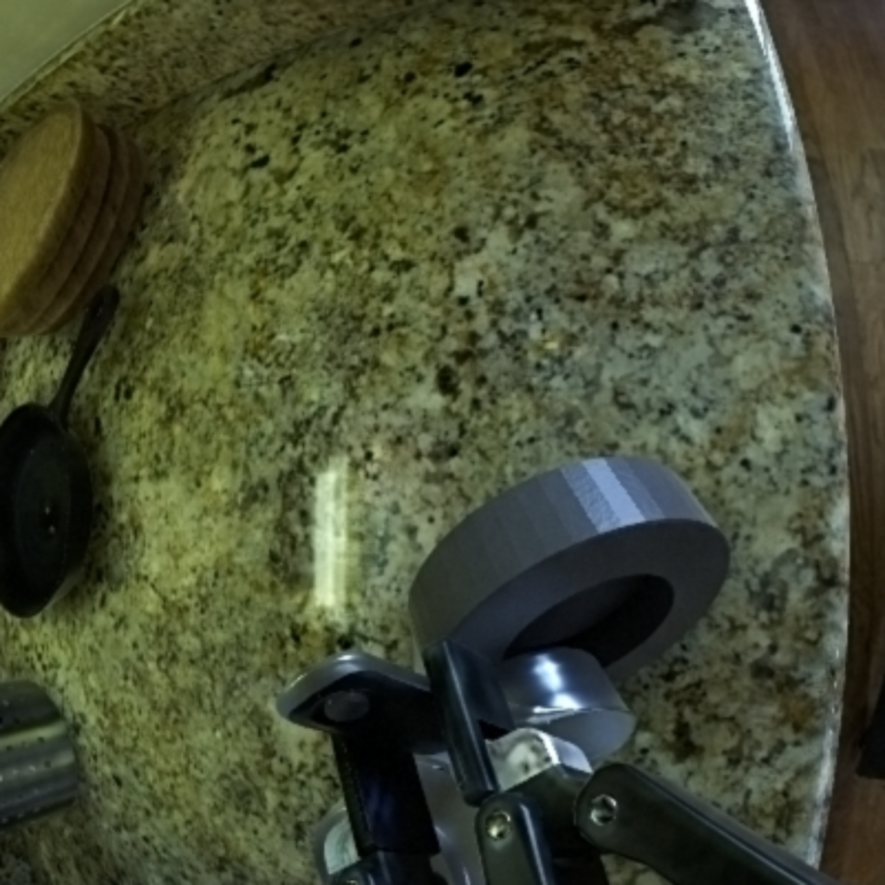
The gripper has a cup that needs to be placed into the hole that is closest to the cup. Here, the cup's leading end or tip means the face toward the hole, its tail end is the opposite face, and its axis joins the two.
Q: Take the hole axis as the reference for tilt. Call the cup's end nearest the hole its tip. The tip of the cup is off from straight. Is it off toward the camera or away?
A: away
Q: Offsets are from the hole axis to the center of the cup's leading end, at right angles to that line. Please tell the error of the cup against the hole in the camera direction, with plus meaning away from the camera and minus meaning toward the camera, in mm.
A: +7 mm
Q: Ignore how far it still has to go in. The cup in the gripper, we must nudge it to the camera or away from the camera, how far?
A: To the camera, 7 mm.
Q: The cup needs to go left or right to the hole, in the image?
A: Right
